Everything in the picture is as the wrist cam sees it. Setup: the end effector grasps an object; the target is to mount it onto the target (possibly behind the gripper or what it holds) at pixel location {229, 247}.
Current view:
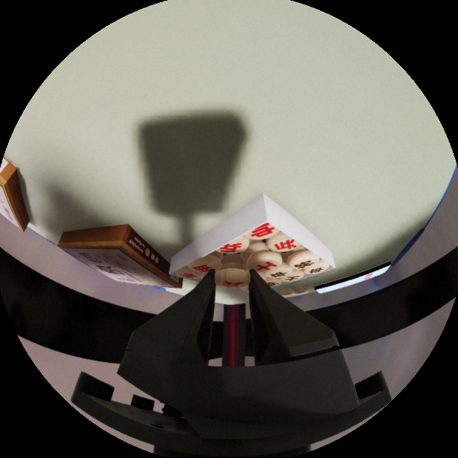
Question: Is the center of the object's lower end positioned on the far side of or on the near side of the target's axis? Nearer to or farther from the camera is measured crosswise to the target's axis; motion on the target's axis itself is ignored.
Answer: Far side
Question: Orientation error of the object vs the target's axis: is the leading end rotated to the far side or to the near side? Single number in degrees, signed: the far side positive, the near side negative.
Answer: -1
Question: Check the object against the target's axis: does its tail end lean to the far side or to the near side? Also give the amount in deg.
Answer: Far side, 1°
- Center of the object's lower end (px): [232, 273]
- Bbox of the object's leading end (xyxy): [214, 267, 250, 277]
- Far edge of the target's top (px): [229, 255]
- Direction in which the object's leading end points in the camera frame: [0.01, -0.85, 0.53]
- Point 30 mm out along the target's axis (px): [229, 292]
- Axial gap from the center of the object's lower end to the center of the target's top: 13.3 mm
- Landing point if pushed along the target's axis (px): [232, 256]
